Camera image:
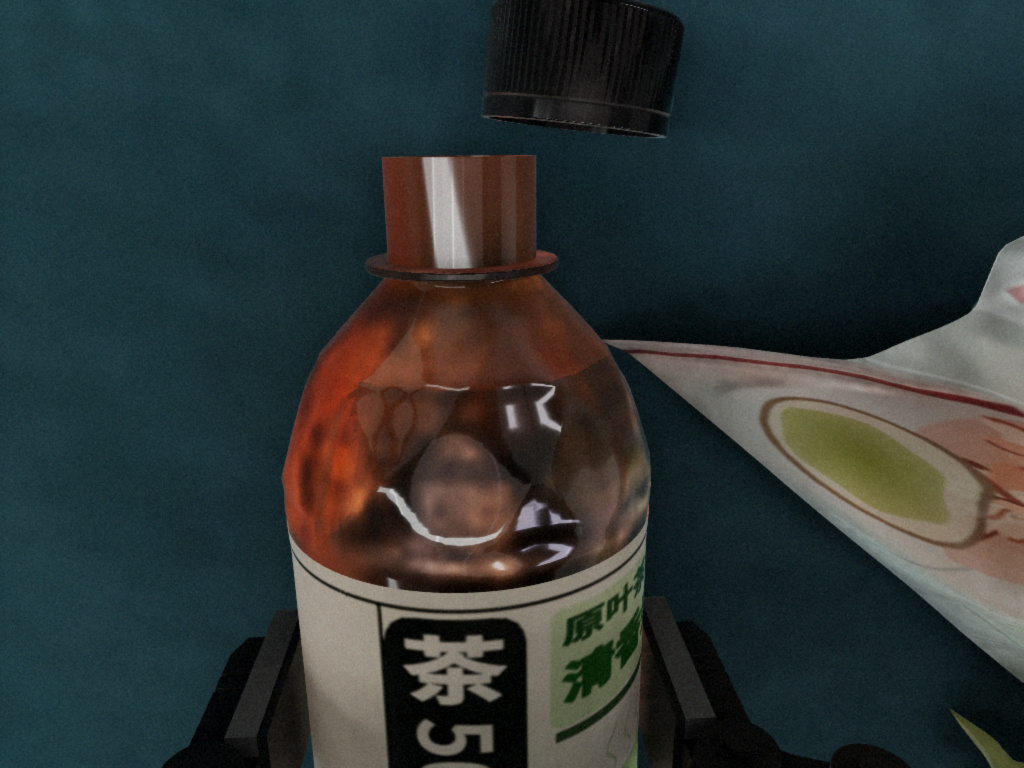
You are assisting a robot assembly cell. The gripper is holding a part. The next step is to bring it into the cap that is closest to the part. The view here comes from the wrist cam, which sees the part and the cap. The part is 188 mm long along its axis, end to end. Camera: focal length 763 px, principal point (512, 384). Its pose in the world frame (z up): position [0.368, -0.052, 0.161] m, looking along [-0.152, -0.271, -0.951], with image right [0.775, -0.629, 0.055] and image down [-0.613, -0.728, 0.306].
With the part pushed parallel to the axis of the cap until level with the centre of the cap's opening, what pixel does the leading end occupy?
(462, 114)
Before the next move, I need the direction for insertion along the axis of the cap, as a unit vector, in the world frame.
[0.71, 0.70, 0.00]
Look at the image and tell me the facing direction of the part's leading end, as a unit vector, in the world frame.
[0.62, 0.78, -0.01]
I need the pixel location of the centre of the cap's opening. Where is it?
(573, 127)
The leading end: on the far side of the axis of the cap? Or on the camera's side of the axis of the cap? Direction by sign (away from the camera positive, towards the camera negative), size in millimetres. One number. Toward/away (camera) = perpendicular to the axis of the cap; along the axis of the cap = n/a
0.3
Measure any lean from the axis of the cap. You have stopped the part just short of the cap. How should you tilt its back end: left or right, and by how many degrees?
Left, 7°
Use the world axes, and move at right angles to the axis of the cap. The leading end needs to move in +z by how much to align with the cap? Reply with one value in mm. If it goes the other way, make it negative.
1.4
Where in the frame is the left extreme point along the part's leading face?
(382, 157)
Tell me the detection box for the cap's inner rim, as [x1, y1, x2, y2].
[489, 116, 659, 136]
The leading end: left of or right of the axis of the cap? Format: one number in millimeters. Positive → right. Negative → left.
-17.9
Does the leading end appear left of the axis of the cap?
Yes
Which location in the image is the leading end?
(459, 156)
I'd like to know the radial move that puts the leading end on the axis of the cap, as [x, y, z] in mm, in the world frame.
[12.5, -12.7, 1.4]
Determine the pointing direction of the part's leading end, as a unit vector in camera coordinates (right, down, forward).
[-0.01, -0.95, -0.30]
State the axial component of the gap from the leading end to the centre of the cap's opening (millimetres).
6.4
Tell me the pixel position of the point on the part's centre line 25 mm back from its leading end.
(464, 307)
